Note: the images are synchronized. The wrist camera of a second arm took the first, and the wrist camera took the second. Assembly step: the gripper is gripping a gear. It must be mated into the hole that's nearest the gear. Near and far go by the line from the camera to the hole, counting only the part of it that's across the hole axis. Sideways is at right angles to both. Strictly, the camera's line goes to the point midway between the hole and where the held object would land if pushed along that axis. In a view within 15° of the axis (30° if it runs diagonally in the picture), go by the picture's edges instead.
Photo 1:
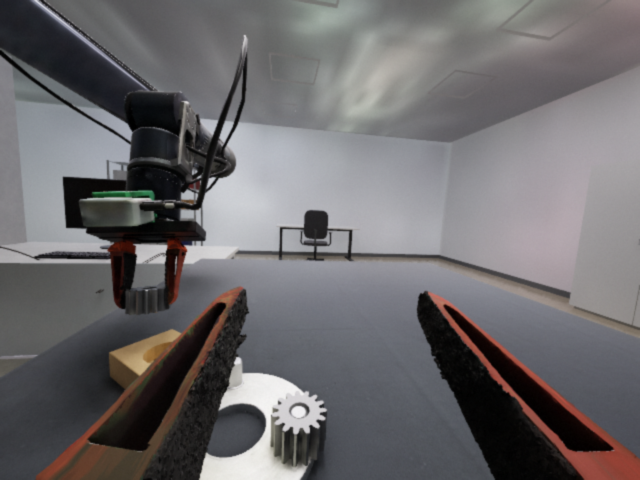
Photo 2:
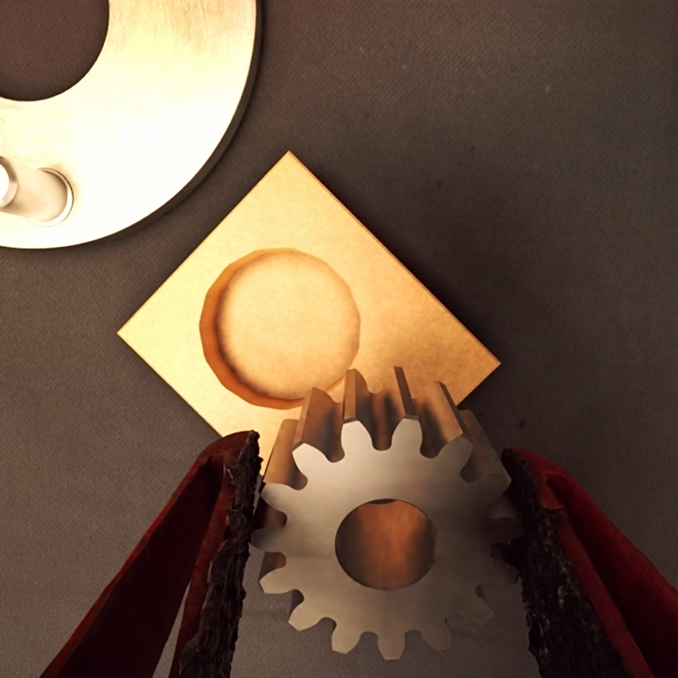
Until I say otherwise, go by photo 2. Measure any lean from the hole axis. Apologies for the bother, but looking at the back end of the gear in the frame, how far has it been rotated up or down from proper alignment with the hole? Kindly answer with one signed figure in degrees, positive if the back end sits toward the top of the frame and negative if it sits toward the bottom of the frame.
-9°
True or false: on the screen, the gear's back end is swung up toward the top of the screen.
False
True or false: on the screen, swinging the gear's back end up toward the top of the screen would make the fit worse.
False
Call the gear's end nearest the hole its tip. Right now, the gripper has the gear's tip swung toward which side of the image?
Left
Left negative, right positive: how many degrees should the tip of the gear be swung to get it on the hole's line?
2°
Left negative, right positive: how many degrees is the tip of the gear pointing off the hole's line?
-2°
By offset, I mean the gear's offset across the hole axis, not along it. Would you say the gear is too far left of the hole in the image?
No
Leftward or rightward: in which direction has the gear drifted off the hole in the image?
Rightward
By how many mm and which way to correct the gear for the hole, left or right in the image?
25.6 mm left
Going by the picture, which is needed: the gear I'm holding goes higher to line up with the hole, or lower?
higher
